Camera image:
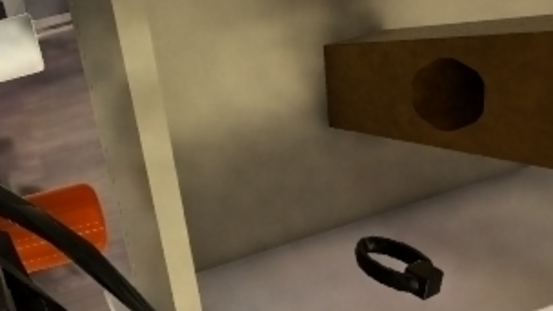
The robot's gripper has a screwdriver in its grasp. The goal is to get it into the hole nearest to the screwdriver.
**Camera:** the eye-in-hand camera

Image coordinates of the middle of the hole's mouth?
x=445, y=95

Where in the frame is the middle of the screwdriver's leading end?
x=100, y=216

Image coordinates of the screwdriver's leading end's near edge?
x=104, y=216

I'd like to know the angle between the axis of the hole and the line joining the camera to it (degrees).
43

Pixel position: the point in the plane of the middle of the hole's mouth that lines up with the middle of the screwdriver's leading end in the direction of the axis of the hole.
x=460, y=115

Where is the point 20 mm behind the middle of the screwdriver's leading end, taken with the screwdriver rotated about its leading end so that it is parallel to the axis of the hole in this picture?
x=52, y=230

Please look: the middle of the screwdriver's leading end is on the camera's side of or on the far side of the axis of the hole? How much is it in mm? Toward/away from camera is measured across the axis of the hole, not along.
3.3 mm to the camera's side

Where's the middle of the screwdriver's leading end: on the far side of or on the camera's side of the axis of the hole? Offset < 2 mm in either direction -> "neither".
Camera's side

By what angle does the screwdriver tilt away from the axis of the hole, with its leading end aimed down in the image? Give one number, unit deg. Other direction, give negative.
2

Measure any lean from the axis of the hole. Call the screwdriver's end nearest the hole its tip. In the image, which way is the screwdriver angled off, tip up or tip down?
Tip down
